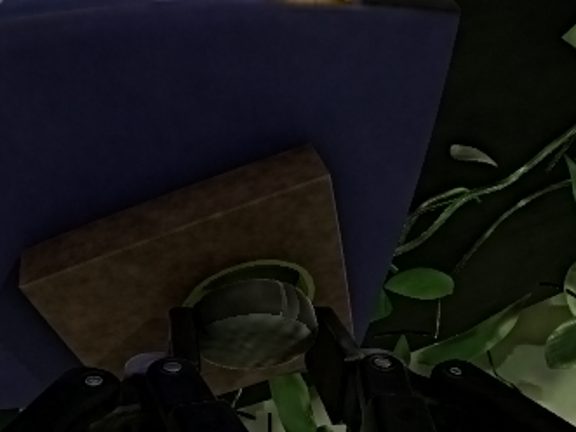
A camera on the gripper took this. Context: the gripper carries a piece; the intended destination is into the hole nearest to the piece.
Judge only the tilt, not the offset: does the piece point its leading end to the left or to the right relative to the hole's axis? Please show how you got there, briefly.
Leading end at [249, 306]
10 mm back along its center line: [252, 333]
If it were straight, that would be at [256, 330]
The difference has a component of 5.2 px to the left
At about 3.21 px/mm, that's 5.2 / 3.21 = 1.6 mm
Its tail end leans asin(1.6 / 10) = 9° that way, so its leading end points to the right
Answer: right
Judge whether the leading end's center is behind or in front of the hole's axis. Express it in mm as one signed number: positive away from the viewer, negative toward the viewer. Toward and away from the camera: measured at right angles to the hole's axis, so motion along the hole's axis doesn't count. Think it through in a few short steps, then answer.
Leading end at [249, 306], hole at [248, 305]
Gap along the axis ≈ 4.0 mm
Pushed straight in, it lands at [246, 297]
Its miss has a component of 8.4 px toward the viewer
Scale that way ≈ 1.93 px/mm
Offset = 8.4 / 1.93 = 4.4 mm
Answer: -4.4
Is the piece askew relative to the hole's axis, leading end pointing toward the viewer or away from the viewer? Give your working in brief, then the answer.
Leading end at [249, 306]
10 mm back along its center line: [252, 333]
If it were straight, that would be at [256, 330]
The difference has a component of 1.3 px away from the viewer
At about 1.91 px/mm, that's 1.3 / 1.91 = 0.7 mm
Its tail end leans asin(0.7 / 10) = 4° that way, so its leading end points toward the viewer
Answer: toward
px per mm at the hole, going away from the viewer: 1.9
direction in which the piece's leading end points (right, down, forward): [0.00, -0.79, 0.62]
